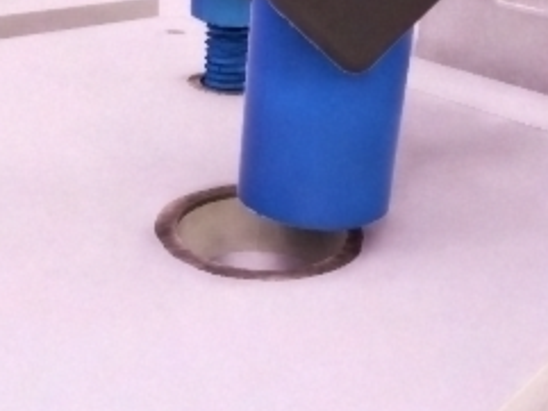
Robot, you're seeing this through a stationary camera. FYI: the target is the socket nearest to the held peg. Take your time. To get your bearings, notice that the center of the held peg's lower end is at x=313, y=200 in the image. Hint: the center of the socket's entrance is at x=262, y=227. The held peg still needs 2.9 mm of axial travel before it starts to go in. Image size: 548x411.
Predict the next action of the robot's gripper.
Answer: Tilt the held peg's rear end 3° closer to the camera, pivoting on its lower end. Move the held peg 5.1 mm left and 1.2 mm closer to the camera. Then guide it straight in.
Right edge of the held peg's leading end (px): x=388, y=207
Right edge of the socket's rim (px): x=347, y=232
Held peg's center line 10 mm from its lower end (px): x=323, y=109
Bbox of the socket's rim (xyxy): [175, 191, 346, 270]
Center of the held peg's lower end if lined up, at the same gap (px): x=263, y=202
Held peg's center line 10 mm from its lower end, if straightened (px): x=321, y=111
